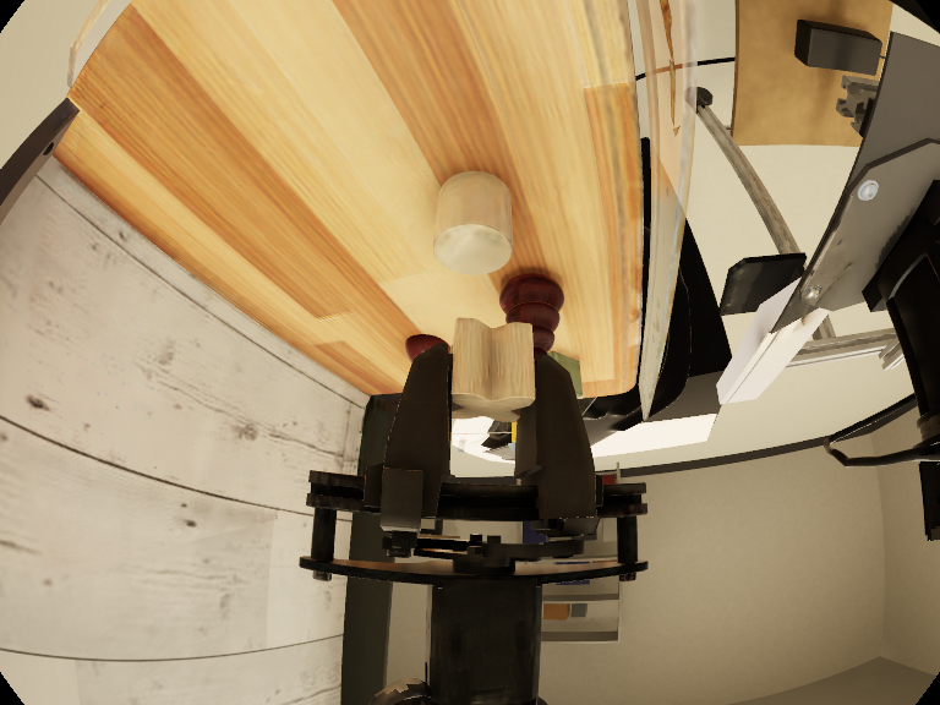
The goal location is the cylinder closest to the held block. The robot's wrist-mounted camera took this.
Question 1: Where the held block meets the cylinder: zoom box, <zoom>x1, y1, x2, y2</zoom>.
<zoom>380, 180, 710, 510</zoom>
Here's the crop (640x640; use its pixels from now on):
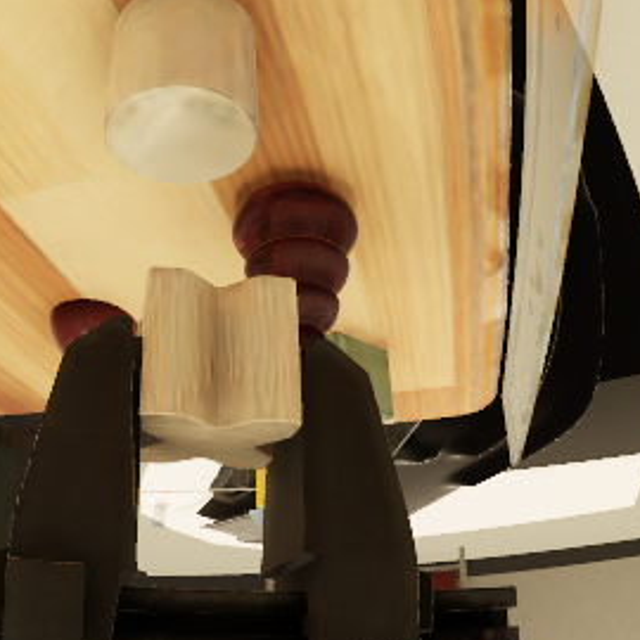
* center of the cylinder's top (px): (180, 139)
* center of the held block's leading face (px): (211, 308)
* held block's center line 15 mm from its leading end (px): (210, 389)
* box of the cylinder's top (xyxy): [101, 84, 258, 186]
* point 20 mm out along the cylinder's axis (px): (176, 227)
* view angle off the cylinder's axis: 49°
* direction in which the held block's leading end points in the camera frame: [0.03, -0.90, 0.44]
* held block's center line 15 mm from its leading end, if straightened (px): (209, 389)
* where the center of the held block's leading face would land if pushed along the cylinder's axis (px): (213, 163)

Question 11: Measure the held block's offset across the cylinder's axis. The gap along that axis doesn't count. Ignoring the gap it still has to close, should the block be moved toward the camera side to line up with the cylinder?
Yes

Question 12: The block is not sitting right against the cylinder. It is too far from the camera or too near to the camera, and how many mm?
Too far from the camera, by 6.7 mm.

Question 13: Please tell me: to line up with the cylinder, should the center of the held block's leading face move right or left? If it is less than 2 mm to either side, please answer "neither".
left

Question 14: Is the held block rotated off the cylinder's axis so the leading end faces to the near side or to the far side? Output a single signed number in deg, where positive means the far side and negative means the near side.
0

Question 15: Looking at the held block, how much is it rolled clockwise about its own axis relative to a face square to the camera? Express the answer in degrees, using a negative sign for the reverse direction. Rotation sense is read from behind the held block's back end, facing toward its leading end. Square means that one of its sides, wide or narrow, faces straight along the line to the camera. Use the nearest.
9
